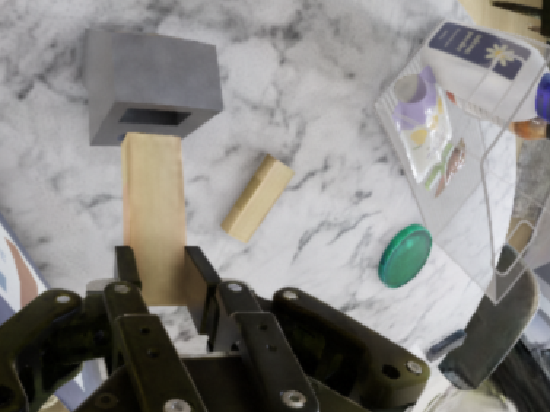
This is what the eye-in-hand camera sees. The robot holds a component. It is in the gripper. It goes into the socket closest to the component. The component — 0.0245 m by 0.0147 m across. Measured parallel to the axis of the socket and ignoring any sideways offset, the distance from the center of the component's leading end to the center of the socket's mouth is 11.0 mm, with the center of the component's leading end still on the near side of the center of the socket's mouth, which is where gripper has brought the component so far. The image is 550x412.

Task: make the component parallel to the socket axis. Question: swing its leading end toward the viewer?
yes
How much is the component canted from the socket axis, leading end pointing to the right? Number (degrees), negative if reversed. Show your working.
Leading end at (150, 140)
50 mm back along its center line: (154, 249)
If it were straight, that would be at (155, 250)
The difference has a component of 0.7 px to the left
At about 2.3 px/mm, that's 0.7 / 2.3 = 0.3 mm
Its back end leans asin(0.3 / 50) = 0° that way
Answer: 0
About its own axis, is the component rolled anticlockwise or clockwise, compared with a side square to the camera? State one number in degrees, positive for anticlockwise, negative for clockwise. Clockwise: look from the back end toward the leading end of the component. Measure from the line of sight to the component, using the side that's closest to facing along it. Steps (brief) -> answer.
Across its leading end, its midline runs from (123, 138) to (176, 142)
Square to the camera, that would run from (123, 141) to (177, 139)
So it's rolled about 17° clockwise
Answer: -17
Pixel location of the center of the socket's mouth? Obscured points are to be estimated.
(154, 117)
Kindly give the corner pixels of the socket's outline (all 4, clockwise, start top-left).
(128, 108), (192, 112), (177, 125), (117, 122)
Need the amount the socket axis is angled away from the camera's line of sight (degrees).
71
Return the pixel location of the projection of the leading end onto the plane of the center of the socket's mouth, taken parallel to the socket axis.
(149, 117)
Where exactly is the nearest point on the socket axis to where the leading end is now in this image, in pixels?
(155, 139)
